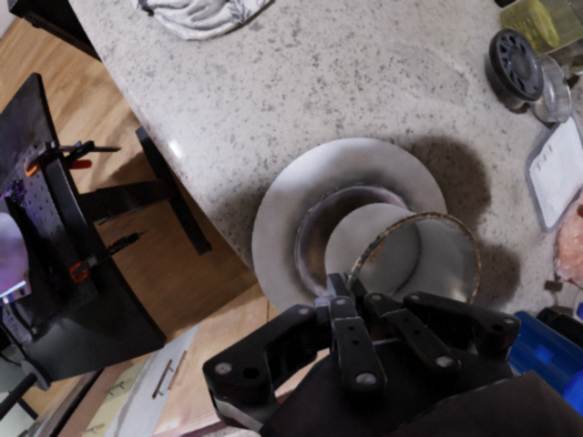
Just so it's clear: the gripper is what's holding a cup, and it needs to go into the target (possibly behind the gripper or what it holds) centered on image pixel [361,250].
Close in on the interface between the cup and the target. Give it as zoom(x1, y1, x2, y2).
zoom(270, 120, 490, 340)
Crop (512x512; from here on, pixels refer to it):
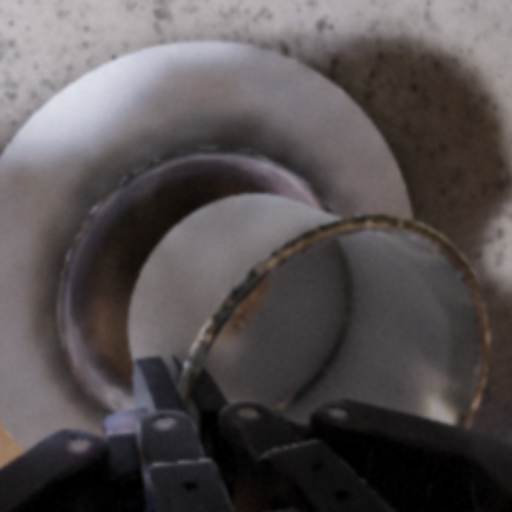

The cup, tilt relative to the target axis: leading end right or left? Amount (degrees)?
left, 1°

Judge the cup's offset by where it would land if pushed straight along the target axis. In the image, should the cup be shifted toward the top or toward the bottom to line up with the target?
Toward the bottom

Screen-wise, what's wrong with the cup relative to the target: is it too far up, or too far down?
It's too far up on the screen.

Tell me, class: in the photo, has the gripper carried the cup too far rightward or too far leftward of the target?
It has carried it too far rightward.

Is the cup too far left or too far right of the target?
right
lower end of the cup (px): (245, 315)
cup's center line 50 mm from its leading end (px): (305, 365)
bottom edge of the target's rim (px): (202, 438)
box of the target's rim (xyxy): [63, 152, 344, 437]
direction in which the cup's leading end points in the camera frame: [-0.07, -0.18, 0.98]
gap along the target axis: 32.0 mm
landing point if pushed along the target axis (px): (219, 292)
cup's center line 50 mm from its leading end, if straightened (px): (302, 366)
